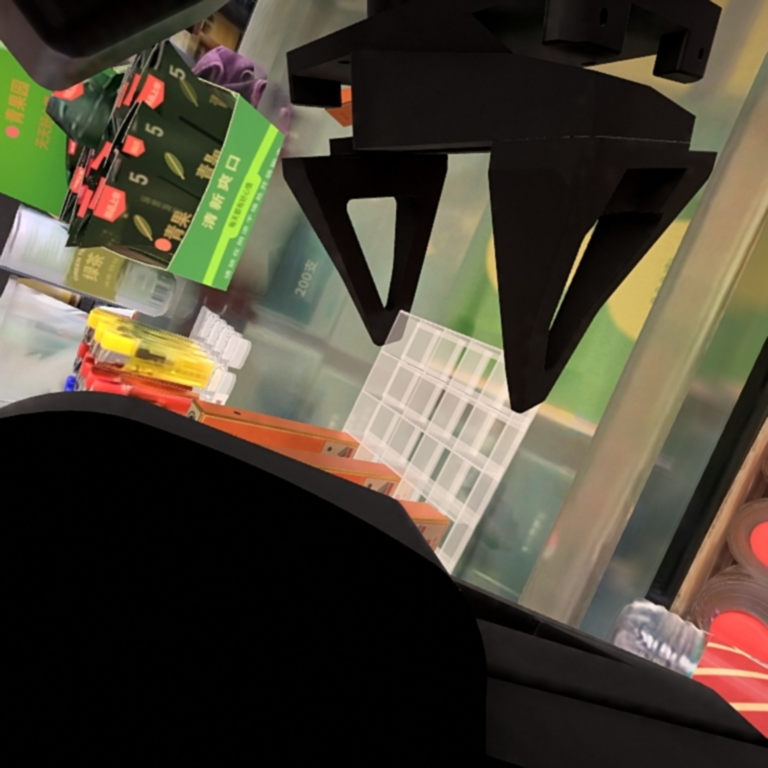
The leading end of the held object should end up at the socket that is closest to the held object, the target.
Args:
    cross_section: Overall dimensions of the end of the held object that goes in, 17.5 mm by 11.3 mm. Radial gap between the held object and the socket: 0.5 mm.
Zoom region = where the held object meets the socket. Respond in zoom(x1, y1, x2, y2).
zoom(380, 460, 510, 590)
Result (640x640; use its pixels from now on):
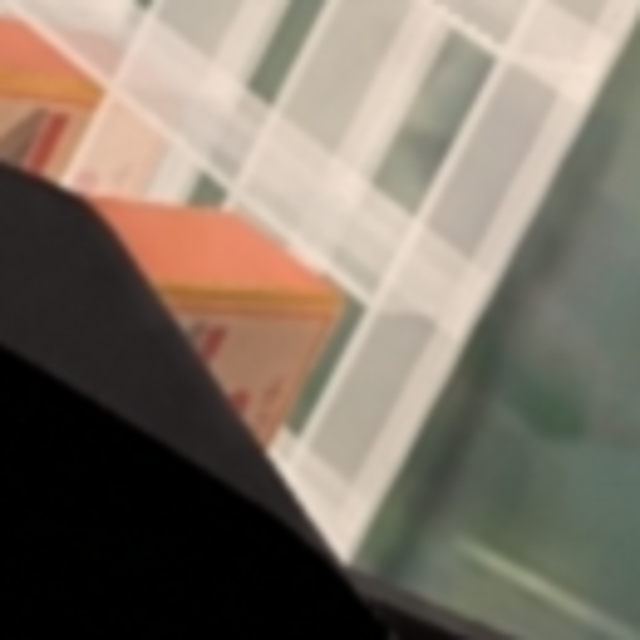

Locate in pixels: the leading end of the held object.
(235, 361)

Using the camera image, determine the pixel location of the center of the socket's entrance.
(240, 364)

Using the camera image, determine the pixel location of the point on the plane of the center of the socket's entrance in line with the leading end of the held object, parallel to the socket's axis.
(243, 361)

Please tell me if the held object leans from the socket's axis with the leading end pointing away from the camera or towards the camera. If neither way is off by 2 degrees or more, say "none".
away

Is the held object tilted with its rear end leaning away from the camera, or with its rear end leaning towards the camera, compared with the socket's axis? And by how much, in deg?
4.1 degrees towards

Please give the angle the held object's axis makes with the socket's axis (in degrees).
4.1
